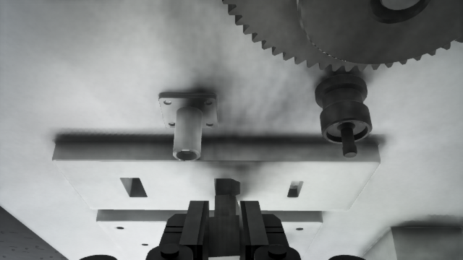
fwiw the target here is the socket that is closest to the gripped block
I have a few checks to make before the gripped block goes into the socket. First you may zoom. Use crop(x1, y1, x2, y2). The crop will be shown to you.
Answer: crop(150, 130, 280, 260)
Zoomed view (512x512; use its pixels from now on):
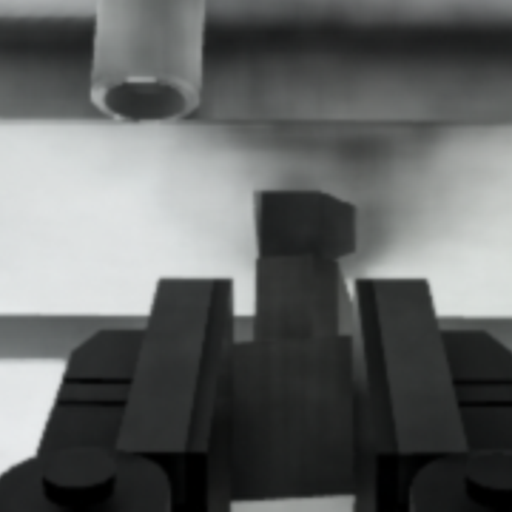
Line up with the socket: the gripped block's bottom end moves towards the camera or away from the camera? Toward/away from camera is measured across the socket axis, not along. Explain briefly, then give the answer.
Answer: Leading end at [309, 291], socket at [306, 230]
Gap along the axis ≈ 3.1 mm
Pushed straight in, it lands at [309, 264]
Its miss has a component of 33.1 px away from the camera
Scale that way ≈ 3.74 px/mm
Offset = 33.1 / 3.74 = 8.9 mm
Final answer: towards
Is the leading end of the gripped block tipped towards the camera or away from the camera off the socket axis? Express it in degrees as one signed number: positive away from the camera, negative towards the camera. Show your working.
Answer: Leading end at [309, 291]
20 mm back along its center line: [308, 476]
If it were straight, that would be at [307, 482]
The difference has a component of 4.7 px towards the camera
At about 2.74 px/mm, that's 4.7 / 2.74 = 1.7 mm
Its rear end leans asin(1.7 / 20) = 5° that way, so its leading end points away from the camera
Final answer: 5
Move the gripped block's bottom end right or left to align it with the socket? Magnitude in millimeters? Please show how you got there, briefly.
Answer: Leading end at [309, 291], socket at [306, 230]
Gap along the axis ≈ 3.1 mm
Pushed straight in, it lands at [309, 264]
Its miss has a component of 3.6 px right
Scale that way ≈ 9.62 px/mm
Offset = 3.6 / 9.62 = 0.4 mm
Final answer: 0.4 mm left
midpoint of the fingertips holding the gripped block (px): [292, 409]
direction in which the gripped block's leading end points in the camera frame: [0.00, -0.81, 0.59]
